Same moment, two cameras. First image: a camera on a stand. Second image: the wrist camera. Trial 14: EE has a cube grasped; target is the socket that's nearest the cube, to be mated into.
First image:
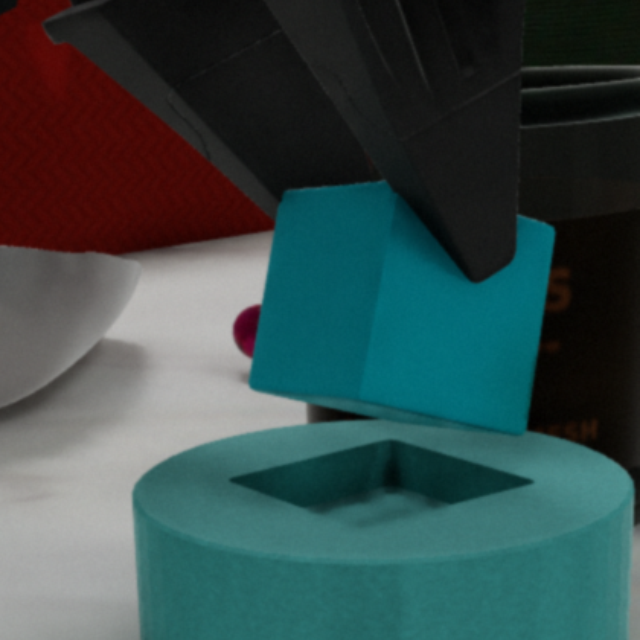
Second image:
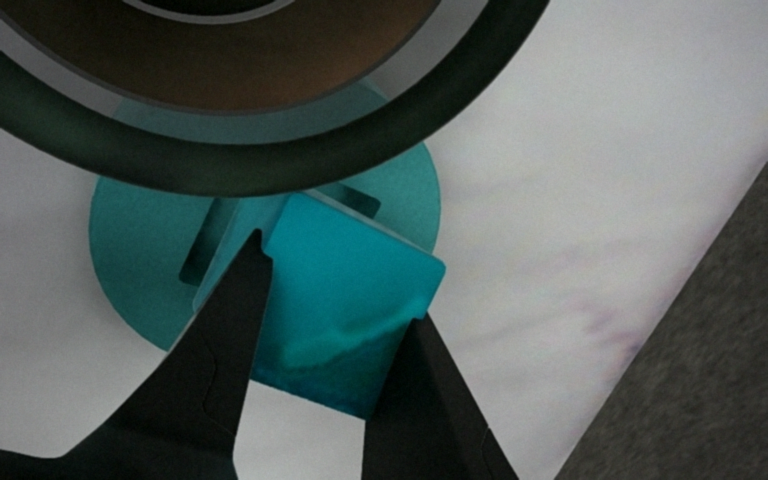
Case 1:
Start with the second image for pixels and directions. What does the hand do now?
Swing the cube's rear end 9° to the left and 19° further from the camera, pivoting on its leading end. Twist it 4° anticlockwise, as seen from its rear end. Then slide it straight in.
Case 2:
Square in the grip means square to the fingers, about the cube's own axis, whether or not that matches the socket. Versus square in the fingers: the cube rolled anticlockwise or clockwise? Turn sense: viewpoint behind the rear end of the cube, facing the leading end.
clockwise
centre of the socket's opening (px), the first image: [375, 479]
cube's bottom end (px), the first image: [379, 413]
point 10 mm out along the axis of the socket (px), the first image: [374, 429]
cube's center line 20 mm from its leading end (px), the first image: [400, 309]
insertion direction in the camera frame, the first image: [0.07, 0.95, 0.30]
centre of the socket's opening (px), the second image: [279, 239]
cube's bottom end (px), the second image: [291, 264]
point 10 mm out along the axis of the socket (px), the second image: [285, 258]
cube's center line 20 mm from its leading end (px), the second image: [312, 282]
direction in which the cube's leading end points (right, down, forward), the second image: [-0.37, -0.17, 0.91]
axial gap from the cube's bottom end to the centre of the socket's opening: 13 mm
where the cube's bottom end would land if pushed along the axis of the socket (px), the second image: [282, 238]
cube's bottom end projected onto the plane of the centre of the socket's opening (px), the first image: [380, 479]
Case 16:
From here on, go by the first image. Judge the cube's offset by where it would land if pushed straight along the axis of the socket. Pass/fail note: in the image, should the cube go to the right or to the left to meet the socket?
To the left
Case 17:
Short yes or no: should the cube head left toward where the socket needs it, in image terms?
Yes
